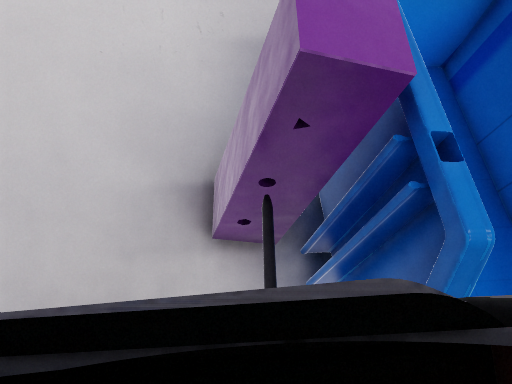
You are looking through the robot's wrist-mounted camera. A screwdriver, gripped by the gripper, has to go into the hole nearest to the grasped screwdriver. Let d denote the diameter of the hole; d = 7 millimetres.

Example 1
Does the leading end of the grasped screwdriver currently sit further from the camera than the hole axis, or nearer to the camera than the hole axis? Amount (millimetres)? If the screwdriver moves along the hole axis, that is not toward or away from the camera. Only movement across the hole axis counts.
nearer, 6.7 mm

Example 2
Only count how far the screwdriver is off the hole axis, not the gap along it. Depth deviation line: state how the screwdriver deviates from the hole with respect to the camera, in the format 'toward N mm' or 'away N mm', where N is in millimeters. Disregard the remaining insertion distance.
toward 6.7 mm

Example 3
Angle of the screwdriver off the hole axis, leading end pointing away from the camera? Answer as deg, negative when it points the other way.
8.3

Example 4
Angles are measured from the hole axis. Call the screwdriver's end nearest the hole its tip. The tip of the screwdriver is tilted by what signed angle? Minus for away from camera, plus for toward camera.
-8.3°
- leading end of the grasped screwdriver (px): [266, 195]
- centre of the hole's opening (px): [267, 182]
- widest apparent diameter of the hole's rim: 17 px
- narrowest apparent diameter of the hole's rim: 9 px
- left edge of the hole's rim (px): [258, 182]
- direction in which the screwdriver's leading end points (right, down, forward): [-0.02, -0.79, 0.62]
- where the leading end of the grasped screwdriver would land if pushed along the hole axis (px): [266, 173]
